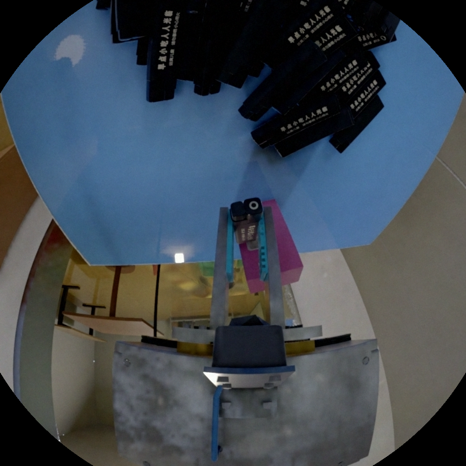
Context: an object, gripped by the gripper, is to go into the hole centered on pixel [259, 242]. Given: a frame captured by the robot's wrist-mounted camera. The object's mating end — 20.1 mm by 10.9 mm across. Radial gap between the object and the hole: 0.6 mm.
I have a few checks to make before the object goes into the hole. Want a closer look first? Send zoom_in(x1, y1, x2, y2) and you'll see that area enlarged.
zoom_in(200, 170, 300, 270)
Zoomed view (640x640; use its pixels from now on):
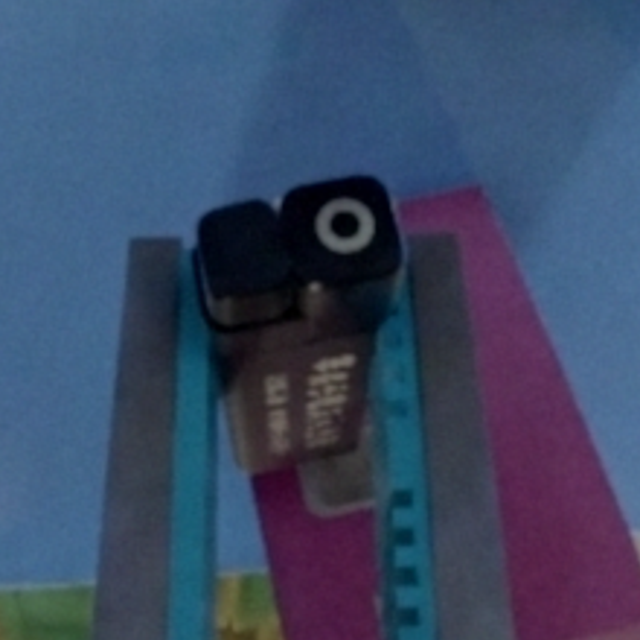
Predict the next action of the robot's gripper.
Tilt the object's tail end 4 deg to the left and 22 deg further from the camera, pivoting on its leading end. Move the object 12.4 mm to the right and 5.2 mm nearer to the camera. Then slide it straight in.
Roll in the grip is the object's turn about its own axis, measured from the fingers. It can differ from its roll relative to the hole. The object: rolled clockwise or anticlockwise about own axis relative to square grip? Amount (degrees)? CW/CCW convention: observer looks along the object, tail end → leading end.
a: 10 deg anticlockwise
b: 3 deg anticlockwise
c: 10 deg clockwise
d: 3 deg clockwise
a
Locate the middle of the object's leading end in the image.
[294, 431]
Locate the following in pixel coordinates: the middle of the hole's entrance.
[379, 463]
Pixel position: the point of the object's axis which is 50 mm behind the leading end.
[294, 330]
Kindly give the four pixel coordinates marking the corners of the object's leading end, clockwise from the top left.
[224, 410], [349, 386], [364, 453], [237, 478]
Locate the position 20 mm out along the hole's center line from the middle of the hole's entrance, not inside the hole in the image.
[370, 385]
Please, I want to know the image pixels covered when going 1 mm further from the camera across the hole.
5.4
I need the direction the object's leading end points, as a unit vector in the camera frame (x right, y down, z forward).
[0.06, 0.26, 0.96]
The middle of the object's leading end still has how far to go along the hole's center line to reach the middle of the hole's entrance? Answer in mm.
4.8 mm
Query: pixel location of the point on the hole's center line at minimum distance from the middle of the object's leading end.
[377, 445]
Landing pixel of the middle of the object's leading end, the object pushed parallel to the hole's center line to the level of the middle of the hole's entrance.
[297, 449]
